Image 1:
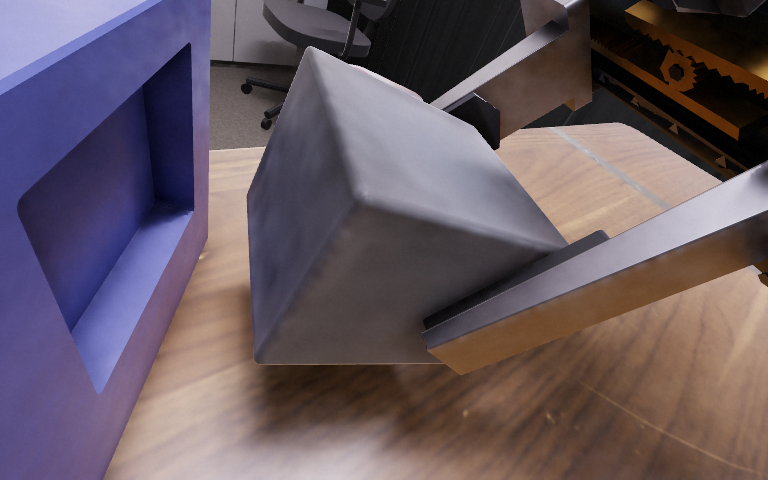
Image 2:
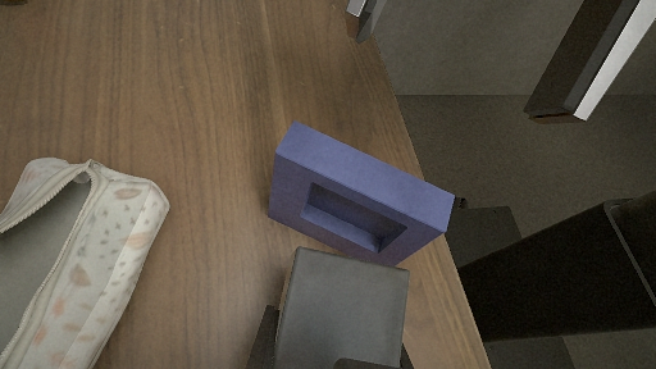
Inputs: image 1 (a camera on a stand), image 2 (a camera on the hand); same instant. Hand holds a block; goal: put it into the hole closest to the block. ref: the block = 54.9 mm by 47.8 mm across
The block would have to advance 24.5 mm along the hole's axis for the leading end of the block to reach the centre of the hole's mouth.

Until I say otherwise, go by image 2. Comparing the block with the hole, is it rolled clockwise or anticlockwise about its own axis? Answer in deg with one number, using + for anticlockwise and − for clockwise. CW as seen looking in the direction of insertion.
-2
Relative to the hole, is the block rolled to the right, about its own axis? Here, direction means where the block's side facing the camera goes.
Yes
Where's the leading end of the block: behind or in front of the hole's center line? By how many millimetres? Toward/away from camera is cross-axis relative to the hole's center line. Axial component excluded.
In front, 5.6 mm
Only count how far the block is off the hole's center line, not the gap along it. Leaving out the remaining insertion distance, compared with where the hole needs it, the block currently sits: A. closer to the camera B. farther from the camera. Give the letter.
A
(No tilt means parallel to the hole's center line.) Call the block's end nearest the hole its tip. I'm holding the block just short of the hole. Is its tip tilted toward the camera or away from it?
Toward the camera.
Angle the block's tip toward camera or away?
away
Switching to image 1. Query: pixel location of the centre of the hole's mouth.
(147, 208)
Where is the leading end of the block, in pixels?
(280, 195)
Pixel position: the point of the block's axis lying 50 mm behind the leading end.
(448, 237)
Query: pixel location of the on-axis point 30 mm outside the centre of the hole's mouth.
(298, 238)
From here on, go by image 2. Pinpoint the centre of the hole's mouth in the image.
(348, 221)
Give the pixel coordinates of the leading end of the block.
(344, 260)
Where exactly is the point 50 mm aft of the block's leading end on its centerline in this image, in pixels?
(326, 364)
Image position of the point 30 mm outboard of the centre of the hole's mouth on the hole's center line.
(328, 268)
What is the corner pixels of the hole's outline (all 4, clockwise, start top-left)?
(311, 181), (408, 227), (378, 253), (299, 216)
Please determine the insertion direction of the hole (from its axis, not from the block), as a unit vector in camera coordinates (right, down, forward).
[0.38, -0.78, 0.50]
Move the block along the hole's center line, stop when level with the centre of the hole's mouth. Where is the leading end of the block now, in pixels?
(360, 221)
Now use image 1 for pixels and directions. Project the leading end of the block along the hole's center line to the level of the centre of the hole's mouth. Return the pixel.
(156, 167)
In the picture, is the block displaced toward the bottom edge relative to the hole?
No
